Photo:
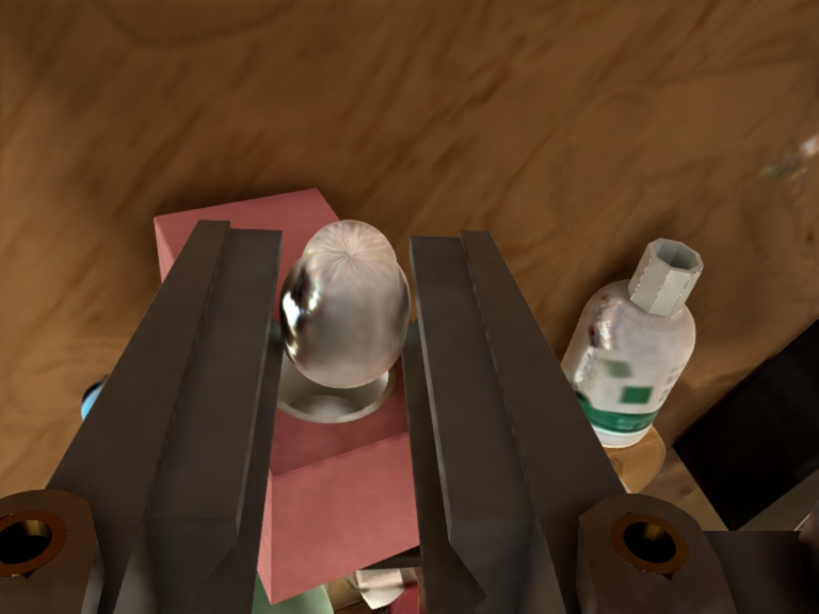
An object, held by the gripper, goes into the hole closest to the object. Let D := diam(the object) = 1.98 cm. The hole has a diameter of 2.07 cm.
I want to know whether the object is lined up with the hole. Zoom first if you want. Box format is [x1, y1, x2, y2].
[150, 0, 610, 460]
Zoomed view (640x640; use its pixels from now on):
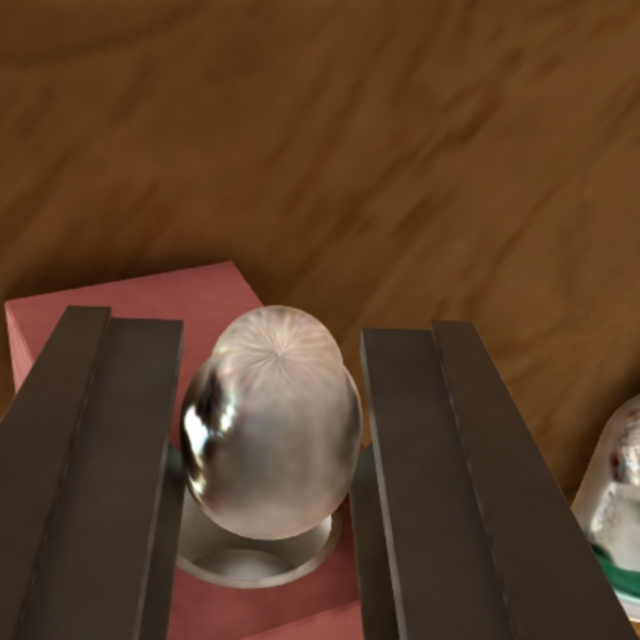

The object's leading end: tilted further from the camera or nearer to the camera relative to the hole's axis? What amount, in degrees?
Further, 27 deg

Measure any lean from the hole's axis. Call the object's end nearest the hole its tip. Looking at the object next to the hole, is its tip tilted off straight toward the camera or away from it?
Its tip is tilted off away from the camera.

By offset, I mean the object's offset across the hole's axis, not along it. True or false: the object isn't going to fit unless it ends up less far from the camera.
False

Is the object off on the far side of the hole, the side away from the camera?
No

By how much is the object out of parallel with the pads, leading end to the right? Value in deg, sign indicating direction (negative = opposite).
-2

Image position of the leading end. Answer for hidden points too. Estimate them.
(268, 463)

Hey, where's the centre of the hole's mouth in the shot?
(247, 515)

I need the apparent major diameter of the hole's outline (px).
169 px

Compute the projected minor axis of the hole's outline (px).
121 px

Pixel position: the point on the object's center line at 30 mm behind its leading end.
(284, 355)

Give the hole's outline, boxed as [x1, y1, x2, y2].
[162, 457, 330, 579]

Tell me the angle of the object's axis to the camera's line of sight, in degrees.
19 deg

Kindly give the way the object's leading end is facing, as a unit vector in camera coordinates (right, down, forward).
[-0.13, 0.36, 0.93]

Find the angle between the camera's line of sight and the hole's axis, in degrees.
43 deg

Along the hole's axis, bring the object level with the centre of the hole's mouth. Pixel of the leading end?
(263, 524)

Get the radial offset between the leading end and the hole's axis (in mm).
2.4 mm
